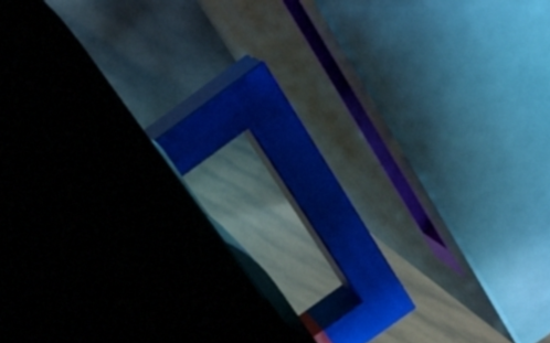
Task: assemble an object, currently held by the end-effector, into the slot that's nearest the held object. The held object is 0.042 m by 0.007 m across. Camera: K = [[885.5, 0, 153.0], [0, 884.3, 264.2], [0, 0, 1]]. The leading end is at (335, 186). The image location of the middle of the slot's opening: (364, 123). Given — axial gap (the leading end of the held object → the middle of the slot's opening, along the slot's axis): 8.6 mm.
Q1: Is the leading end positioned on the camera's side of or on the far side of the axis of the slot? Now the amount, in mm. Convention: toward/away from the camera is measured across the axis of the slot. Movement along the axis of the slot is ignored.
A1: camera's side, 3.3 mm
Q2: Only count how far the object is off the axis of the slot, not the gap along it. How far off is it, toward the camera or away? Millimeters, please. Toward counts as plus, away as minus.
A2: +3.3 mm
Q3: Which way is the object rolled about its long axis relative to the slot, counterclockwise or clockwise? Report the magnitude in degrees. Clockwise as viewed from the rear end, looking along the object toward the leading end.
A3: clockwise, 2°
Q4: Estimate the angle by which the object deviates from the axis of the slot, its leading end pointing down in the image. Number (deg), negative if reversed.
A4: 0
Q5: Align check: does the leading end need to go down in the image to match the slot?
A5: no
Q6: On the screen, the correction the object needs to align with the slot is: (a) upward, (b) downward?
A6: (a) upward
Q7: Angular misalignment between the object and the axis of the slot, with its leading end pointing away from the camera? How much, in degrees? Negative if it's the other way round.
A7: 1
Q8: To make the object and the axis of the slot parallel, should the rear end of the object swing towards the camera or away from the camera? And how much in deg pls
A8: away, 1°
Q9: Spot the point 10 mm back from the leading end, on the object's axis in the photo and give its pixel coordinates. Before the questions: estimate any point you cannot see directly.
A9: (274, 230)
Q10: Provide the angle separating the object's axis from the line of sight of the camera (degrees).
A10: 80°
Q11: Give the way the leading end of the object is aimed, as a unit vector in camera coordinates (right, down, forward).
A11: [0.81, -0.59, -0.05]
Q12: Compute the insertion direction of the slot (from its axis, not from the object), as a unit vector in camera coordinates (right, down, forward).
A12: [0.81, -0.58, -0.07]
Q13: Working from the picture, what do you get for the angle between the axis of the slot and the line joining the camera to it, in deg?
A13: 78°
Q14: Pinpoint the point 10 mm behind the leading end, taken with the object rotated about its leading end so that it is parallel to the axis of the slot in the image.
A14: (274, 229)
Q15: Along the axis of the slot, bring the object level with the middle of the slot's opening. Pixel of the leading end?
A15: (388, 148)
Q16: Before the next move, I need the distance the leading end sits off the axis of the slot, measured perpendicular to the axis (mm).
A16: 5.7 mm
